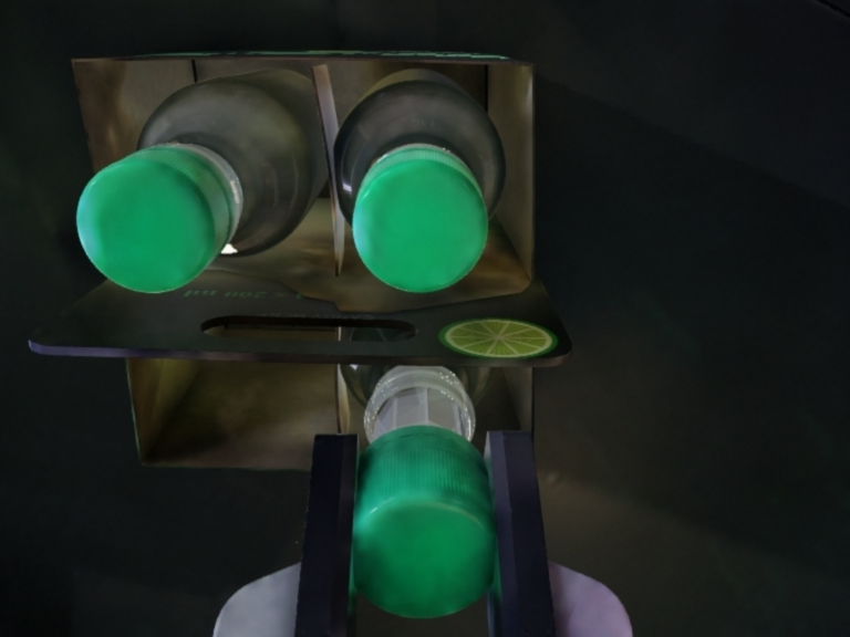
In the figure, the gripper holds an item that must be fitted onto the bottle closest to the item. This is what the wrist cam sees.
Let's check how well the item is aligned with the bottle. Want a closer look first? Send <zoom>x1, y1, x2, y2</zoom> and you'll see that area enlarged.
<zoom>200, 270, 540, 610</zoom>
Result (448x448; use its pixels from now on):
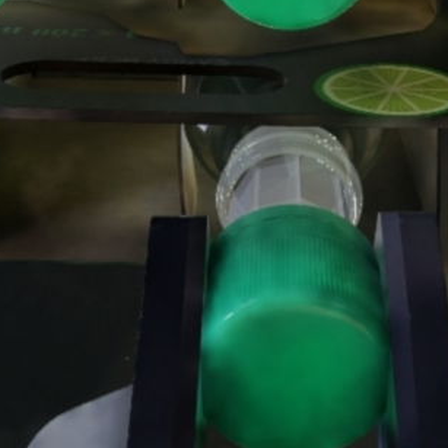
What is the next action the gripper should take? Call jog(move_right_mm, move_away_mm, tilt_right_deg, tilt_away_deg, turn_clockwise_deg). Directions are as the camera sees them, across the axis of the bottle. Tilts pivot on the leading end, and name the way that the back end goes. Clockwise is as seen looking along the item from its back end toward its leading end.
jog(0.1, 7.7, -1, -4, 0)
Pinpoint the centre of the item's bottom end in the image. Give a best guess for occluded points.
(290, 282)
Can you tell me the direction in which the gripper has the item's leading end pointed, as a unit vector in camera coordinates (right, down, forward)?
[-0.04, -0.39, 0.92]
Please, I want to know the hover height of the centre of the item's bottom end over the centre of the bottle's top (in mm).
21 mm
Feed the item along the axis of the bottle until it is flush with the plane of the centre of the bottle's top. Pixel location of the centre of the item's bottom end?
(288, 212)
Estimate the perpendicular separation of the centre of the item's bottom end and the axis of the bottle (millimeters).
8 mm
